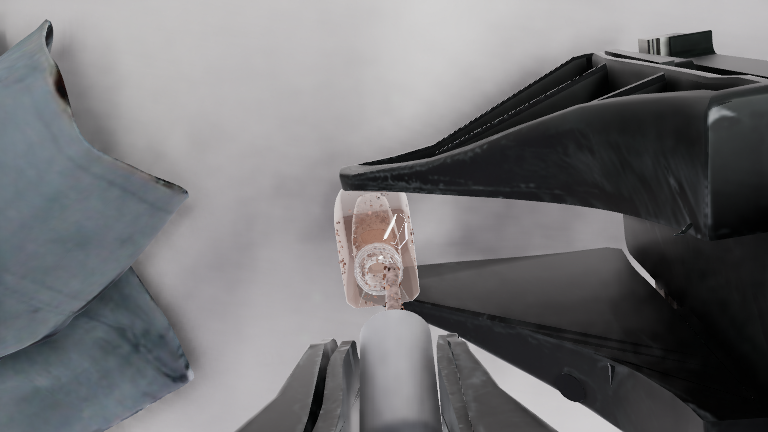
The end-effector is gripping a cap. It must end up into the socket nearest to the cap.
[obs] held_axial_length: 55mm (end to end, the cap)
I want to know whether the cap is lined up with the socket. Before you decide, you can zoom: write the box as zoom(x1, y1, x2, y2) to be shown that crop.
zoom(270, 200, 440, 370)
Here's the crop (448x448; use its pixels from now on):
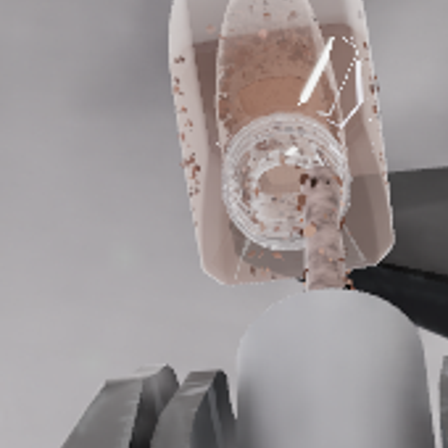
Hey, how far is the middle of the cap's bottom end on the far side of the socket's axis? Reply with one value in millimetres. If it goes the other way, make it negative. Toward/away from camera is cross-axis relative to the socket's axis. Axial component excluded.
-2.6
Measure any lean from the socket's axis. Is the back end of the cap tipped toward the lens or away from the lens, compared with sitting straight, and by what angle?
Away from the lens, 17°
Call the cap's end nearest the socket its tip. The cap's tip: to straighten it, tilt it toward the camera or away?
Away, by 17°.
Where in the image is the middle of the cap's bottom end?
(318,179)
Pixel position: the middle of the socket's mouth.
(287,197)
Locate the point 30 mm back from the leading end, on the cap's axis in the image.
(332,408)
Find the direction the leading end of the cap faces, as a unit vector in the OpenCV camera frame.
[-0.03, -0.52, 0.85]
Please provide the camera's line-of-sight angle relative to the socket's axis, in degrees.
19 deg
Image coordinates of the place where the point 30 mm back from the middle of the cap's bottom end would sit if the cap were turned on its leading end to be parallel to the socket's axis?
(330,308)
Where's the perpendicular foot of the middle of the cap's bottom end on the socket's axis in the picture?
(287,208)
